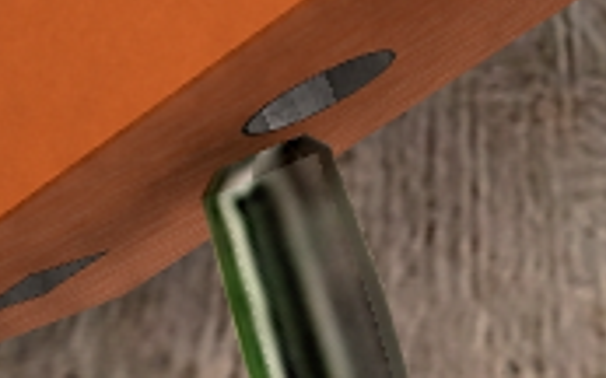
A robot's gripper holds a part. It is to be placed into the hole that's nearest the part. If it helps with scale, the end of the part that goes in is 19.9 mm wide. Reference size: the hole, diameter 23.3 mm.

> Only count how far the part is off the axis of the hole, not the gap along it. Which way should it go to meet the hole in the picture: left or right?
Right
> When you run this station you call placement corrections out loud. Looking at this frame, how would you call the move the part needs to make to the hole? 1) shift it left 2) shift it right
2
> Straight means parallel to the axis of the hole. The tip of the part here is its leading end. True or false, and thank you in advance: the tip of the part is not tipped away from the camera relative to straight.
True
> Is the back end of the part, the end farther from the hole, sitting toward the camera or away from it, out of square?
Away from it
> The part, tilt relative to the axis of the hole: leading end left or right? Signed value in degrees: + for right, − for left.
5.0
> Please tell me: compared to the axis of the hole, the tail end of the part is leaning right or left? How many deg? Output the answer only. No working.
left, 5.0°
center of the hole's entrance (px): (321, 93)
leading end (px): (260, 151)
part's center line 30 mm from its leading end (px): (328, 363)
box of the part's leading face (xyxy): [203, 129, 314, 175]
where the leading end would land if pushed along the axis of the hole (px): (251, 129)
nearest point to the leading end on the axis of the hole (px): (330, 114)
